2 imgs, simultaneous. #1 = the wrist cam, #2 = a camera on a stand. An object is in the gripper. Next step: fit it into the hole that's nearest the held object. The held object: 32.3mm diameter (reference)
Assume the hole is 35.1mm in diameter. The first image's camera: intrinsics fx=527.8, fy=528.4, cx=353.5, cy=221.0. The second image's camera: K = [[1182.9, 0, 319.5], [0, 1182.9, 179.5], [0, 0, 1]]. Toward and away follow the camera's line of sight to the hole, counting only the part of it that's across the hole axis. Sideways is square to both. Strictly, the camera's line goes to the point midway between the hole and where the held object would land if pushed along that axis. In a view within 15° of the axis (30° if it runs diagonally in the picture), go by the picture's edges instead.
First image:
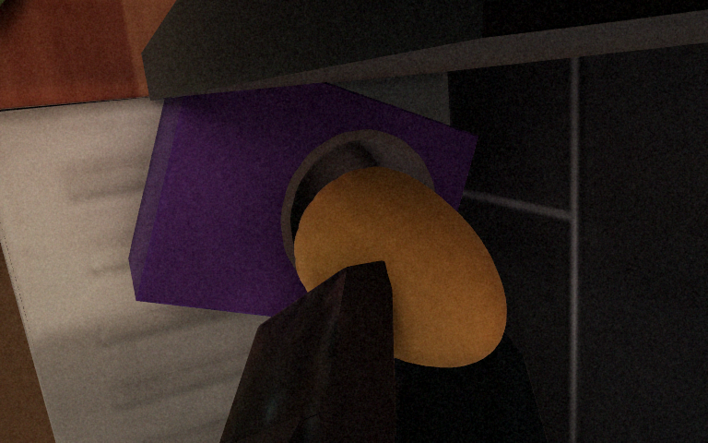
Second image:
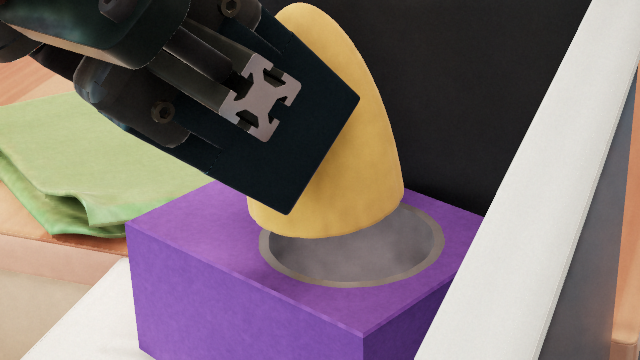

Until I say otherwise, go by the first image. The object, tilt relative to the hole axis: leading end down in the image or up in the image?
up
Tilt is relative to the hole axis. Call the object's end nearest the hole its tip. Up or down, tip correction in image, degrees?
Down 6°
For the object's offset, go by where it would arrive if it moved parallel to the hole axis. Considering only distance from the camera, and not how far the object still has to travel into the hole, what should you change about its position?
Move it farther from the camera
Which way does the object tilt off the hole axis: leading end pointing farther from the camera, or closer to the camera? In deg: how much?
1° farther
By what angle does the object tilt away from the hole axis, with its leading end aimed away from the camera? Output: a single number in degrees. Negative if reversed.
1
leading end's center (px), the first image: [368, 242]
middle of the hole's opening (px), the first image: [364, 217]
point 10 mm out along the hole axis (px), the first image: [384, 225]
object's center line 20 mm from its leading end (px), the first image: [412, 277]
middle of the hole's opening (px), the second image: [351, 238]
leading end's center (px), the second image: [326, 198]
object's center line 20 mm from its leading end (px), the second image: [313, 112]
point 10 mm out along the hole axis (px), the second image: [350, 196]
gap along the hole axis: 10 mm
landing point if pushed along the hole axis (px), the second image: [327, 241]
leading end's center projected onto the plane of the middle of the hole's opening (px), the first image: [348, 232]
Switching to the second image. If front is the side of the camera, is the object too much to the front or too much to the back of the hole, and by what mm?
Too much to the front, 1 mm.
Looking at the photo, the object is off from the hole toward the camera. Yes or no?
Yes
